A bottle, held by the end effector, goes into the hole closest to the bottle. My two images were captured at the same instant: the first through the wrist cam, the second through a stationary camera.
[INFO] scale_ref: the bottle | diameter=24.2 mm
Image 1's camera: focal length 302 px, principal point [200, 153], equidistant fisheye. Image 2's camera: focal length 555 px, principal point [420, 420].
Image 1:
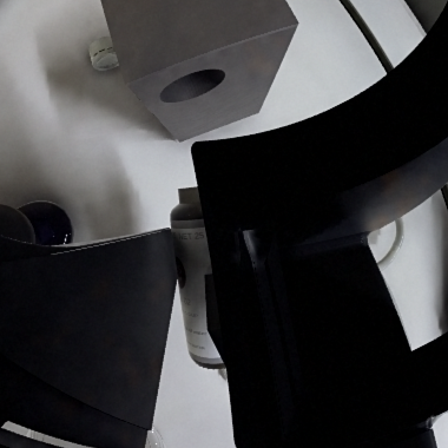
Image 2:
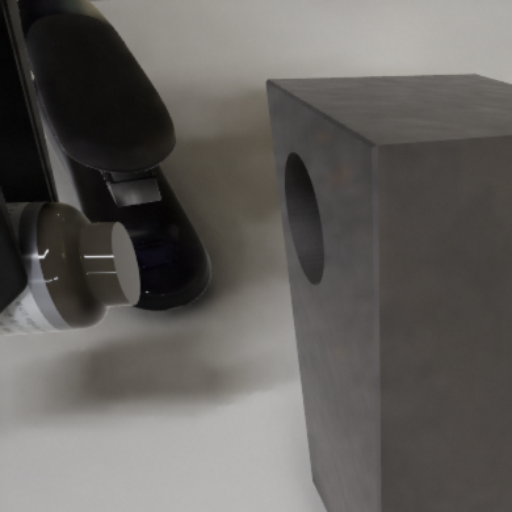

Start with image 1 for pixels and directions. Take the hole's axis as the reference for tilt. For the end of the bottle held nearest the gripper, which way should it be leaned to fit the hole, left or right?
right

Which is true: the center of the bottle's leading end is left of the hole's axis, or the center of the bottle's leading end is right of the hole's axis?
Left

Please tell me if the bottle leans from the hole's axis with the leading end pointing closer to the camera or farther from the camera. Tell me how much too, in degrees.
1° closer

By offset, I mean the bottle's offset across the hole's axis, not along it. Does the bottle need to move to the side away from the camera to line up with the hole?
No

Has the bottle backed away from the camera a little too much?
Yes
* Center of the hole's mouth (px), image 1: [192, 86]
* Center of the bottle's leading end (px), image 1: [199, 186]
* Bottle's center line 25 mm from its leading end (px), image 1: [207, 253]
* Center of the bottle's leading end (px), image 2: [126, 264]
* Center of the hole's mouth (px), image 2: [303, 221]
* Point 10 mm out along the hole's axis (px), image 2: [253, 227]
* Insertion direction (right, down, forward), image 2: [0.90, -0.25, 0.37]
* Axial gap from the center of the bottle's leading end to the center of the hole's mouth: 33.7 mm
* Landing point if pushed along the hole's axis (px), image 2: [292, 241]
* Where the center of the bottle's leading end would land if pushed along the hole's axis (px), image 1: [169, 103]
